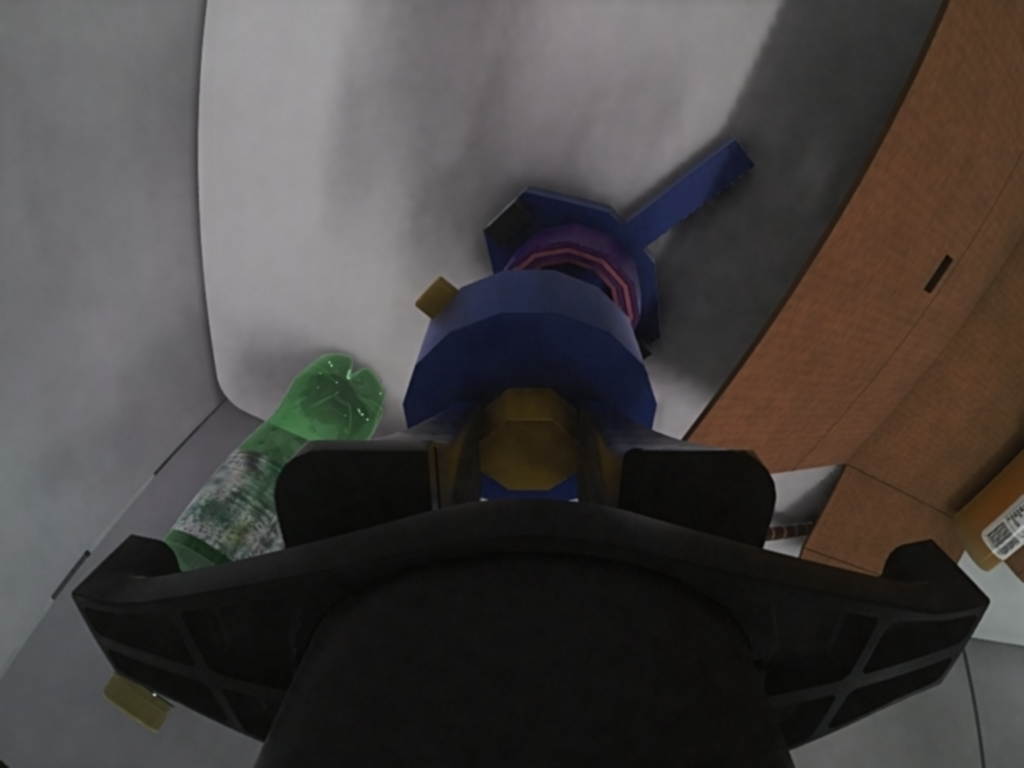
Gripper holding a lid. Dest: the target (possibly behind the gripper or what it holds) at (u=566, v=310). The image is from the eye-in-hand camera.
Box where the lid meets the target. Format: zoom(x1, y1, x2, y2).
zoom(230, 180, 700, 650)
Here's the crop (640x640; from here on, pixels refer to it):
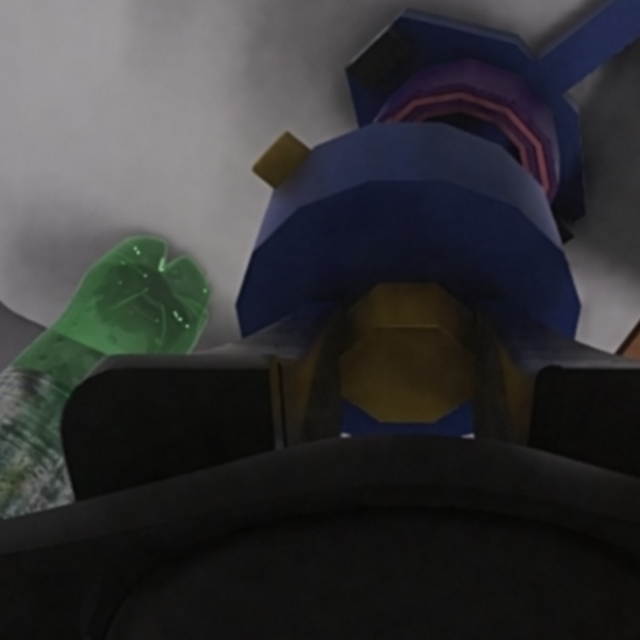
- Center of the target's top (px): x=458, y=177
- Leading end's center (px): x=408, y=259
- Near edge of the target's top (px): x=487, y=89
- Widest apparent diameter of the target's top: 198 px
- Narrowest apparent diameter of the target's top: 171 px
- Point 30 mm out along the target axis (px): x=442, y=227
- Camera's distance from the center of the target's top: 21.7 cm
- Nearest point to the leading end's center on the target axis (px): x=422, y=292
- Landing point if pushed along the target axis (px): x=447, y=150

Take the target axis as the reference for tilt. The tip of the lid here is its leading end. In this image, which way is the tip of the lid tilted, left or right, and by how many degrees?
Left, 11 degrees

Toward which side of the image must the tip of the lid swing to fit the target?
Right

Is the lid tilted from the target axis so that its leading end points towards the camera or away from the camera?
Away

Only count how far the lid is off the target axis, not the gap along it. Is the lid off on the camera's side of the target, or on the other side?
the camera's side
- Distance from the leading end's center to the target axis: 10 mm
